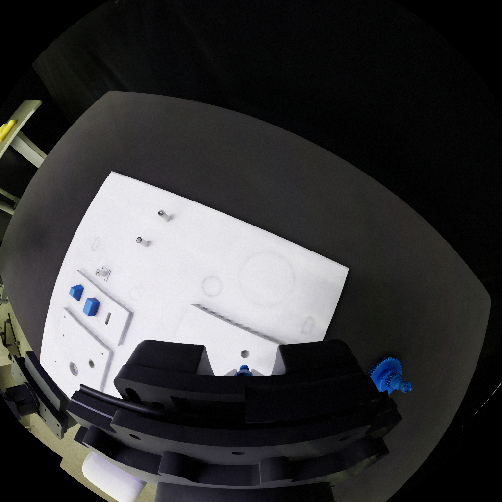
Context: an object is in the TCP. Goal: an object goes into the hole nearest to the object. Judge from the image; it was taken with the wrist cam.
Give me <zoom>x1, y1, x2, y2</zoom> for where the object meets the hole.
<zoom>190, 320, 290, 420</zoom>
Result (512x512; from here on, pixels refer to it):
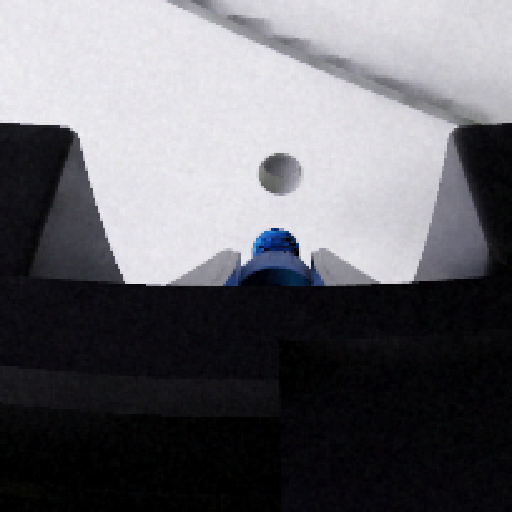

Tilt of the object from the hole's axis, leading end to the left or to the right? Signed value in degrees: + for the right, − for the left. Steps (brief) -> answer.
Leading end at (275, 248)
10 mm back along its center line: (275, 266)
If it were straight, that would be at (274, 268)
The difference has a component of 0.5 px to the right
At about 6.14 px/mm, that's 0.5 / 6.14 = 0.1 mm
Its tail end leans asin(0.1 / 10) = 1° that way, so its leading end points to the left
Final answer: -1

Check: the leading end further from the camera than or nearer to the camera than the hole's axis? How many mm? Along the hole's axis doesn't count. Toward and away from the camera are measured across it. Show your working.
Leading end at (275, 248), hole at (280, 174)
Gap along the axis ≈ 31.7 mm
Pushed straight in, it lands at (278, 197)
Its miss has a component of 23.0 px further from the camera
Scale that way ≈ 4.53 px/mm
Offset = 23.0 / 4.53 = 5.1 mm
Final answer: further, 5.1 mm

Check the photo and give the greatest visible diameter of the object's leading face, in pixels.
47 px

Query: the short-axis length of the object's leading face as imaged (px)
42 px

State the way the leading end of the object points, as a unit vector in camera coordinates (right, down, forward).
[-0.03, 0.27, 0.96]

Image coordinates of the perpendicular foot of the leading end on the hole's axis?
(278, 222)
